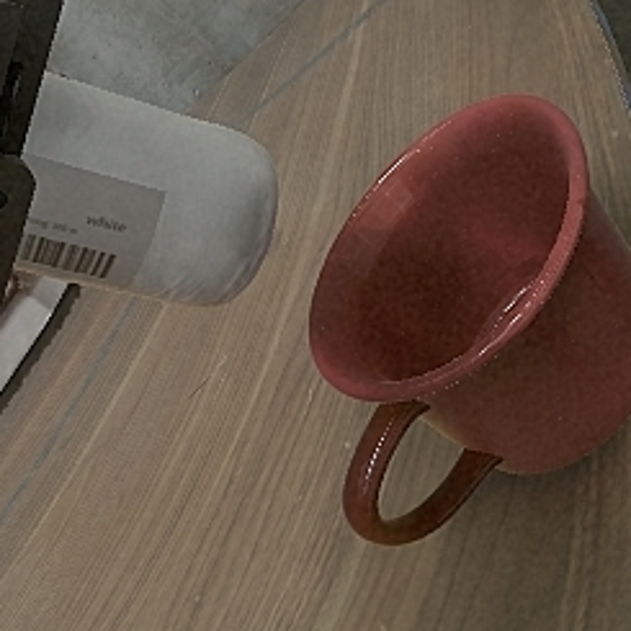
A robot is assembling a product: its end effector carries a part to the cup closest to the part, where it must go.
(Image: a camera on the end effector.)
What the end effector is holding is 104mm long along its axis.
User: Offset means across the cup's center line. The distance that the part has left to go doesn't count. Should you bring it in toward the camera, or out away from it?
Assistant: In toward the camera
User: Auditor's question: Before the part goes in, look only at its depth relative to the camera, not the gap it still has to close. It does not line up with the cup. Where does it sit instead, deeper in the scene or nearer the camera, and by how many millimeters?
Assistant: Deeper in the scene, 18.7 mm
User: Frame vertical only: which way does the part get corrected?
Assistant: Toward the top
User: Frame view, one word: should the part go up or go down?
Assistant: up
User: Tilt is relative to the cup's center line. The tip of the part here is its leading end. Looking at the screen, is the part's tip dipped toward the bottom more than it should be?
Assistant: No
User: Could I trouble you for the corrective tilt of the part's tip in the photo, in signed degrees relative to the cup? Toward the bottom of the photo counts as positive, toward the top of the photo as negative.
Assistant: +22°
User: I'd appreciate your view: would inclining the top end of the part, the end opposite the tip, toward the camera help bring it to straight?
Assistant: No
